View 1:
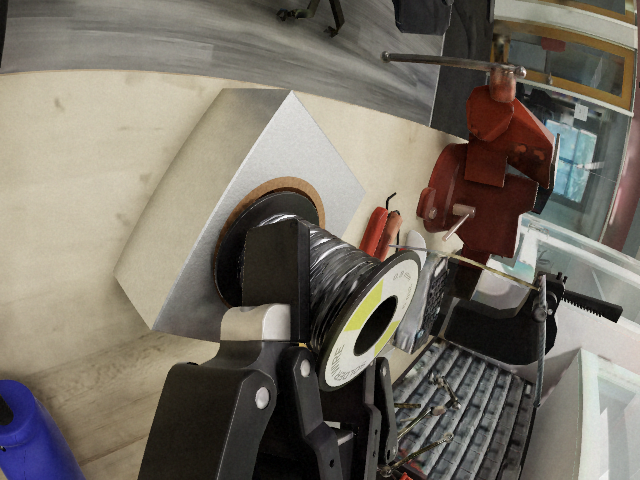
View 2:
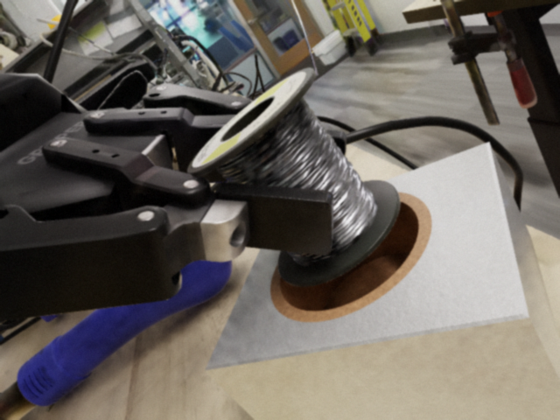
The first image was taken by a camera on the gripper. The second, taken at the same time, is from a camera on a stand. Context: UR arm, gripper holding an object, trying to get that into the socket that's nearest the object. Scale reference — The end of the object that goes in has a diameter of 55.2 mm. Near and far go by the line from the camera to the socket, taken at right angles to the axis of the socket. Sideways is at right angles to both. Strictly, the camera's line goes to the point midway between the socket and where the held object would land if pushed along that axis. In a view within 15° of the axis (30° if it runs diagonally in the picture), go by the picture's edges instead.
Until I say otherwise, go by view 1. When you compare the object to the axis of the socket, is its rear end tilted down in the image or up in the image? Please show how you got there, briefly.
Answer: Leading end at (271, 253)
50 mm back along its center line: (365, 319)
If it were straight, that would be at (371, 308)
The difference has a component of 11.6 px down in the image
At about 2.96 px/mm, that's 11.6 / 2.96 = 3.9 mm
Its rear end leans asin(3.9 / 50) = 4° that way, so its leading end points up in the image
Answer: down
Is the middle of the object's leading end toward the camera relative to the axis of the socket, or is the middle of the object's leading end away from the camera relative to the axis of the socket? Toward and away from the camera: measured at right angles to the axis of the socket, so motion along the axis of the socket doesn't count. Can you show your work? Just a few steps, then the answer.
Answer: View 1: leading end at (271, 253), socket at (276, 250)
View 2: leading end at (336, 231), socket at (344, 249)
Let g be the gap along the axis, d the offset away from view 1's camera, and s the offset downward in view 1
s ≈ 2.4 mm
In view 1 it looks -1.5 mm out along the axis: 0.77 g + 0.64 d - 0.01 s = -1.5
In view 2 it looks 7.5 mm out along the axis: 0.85 g - 0.46 d + 0.26 s = 7.5
Solving: g = 4.1 mm, d = -7.3 mm
Answer: toward
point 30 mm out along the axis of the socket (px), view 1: (328, 278)
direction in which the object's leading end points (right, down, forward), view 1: [-0.72, -0.42, 0.55]
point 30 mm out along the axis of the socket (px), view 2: (302, 188)
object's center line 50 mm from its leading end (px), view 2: (255, 131)
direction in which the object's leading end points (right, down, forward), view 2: [0.61, 0.71, 0.35]
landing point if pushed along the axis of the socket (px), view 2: (341, 239)
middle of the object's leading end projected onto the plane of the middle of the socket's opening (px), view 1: (264, 249)
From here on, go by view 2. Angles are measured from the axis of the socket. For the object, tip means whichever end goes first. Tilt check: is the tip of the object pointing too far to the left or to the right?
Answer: right
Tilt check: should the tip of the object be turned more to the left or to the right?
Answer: left
